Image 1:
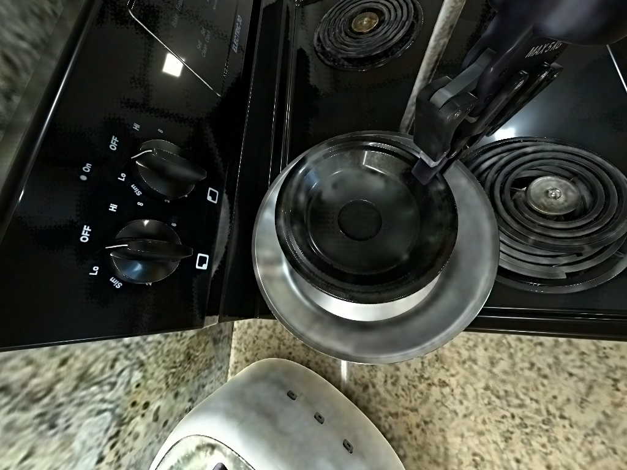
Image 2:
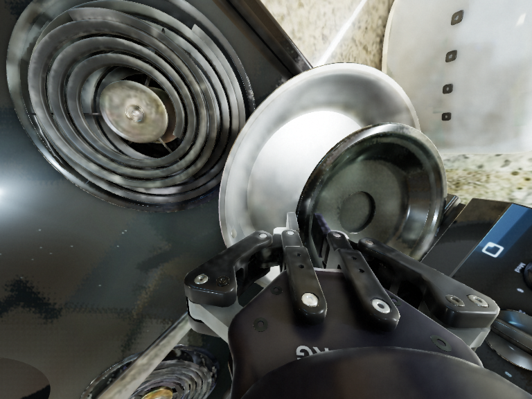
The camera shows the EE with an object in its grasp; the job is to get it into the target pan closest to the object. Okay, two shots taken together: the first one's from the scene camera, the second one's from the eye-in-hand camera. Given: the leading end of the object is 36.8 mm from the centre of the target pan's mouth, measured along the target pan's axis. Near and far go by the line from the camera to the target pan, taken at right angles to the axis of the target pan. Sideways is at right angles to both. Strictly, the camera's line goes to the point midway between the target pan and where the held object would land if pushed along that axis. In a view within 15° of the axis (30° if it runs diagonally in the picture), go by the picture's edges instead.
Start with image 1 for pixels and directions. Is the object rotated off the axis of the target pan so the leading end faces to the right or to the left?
Left
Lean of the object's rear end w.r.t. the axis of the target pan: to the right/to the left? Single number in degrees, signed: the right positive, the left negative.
7
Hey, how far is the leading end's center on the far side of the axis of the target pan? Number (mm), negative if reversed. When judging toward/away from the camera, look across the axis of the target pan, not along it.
2.1
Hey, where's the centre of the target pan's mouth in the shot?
(360, 231)
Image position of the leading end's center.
(359, 221)
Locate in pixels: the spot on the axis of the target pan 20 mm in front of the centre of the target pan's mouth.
(359, 227)
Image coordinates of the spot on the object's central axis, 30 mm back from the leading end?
(361, 212)
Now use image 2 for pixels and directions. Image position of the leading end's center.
(354, 211)
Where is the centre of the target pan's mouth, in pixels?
(335, 200)
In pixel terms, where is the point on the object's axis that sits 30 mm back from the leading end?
(375, 220)
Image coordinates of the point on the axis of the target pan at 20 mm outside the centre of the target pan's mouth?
(346, 205)
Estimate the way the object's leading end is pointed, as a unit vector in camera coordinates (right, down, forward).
[-0.25, -0.25, 0.93]
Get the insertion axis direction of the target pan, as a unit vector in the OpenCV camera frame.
[-0.34, -0.33, 0.88]
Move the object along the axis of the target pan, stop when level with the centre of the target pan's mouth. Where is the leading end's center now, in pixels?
(333, 201)
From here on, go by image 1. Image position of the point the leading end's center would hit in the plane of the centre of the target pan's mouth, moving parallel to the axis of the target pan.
(361, 229)
